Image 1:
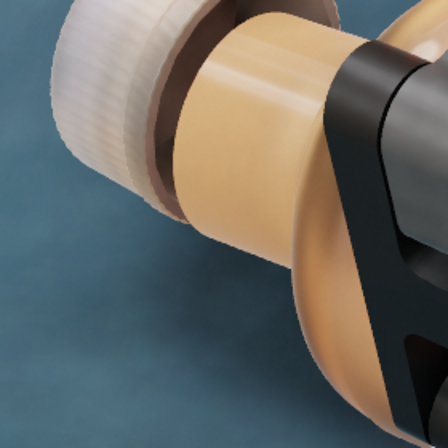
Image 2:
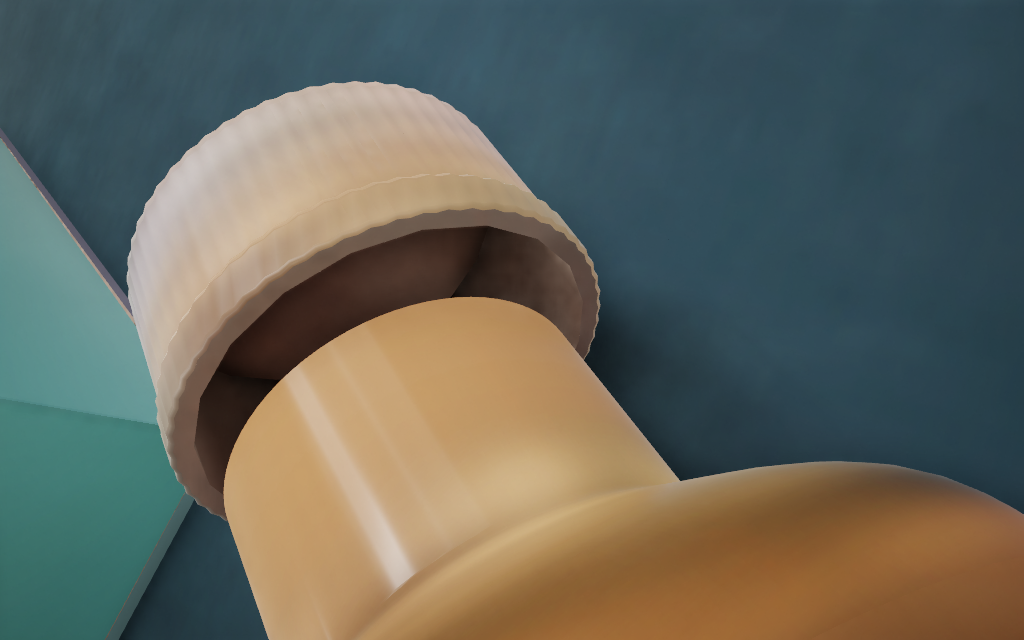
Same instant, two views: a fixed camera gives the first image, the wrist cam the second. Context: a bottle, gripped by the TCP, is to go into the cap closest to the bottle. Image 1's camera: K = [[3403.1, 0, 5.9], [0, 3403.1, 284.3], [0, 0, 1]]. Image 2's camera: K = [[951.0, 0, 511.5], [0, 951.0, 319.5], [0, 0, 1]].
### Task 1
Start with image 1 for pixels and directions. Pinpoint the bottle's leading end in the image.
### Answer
[252, 127]
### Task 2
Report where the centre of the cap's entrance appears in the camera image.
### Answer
[244, 94]
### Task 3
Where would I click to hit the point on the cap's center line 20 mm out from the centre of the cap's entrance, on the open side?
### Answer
[347, 146]
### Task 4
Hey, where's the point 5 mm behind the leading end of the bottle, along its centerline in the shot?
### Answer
[278, 136]
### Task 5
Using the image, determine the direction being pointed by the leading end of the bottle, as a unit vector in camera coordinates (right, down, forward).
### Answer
[-0.71, -0.30, 0.63]
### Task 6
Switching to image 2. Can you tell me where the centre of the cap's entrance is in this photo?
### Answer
[403, 389]
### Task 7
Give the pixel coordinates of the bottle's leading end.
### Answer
[414, 449]
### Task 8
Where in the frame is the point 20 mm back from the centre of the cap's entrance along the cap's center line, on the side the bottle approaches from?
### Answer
[502, 571]
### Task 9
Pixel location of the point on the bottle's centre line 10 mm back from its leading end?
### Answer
[460, 532]
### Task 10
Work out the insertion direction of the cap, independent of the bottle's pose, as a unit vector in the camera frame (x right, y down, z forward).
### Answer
[-0.45, -0.67, 0.59]
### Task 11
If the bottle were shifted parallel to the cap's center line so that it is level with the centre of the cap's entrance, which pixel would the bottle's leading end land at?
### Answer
[396, 416]
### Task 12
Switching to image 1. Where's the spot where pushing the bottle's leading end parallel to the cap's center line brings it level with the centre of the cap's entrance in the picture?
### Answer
[231, 116]
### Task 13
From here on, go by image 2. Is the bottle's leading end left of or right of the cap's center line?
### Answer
left
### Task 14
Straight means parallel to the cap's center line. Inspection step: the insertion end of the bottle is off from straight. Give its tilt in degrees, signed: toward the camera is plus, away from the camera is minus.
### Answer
-6°
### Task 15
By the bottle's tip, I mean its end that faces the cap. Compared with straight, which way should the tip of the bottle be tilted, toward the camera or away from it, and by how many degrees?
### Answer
Toward the camera, 6°
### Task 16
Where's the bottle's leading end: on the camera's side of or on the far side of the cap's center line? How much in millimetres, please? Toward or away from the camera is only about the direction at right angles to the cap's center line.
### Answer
3.3 mm to the far side
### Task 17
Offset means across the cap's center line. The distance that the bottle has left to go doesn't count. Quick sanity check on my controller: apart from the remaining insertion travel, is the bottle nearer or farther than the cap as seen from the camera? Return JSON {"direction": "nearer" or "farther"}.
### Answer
{"direction": "farther"}
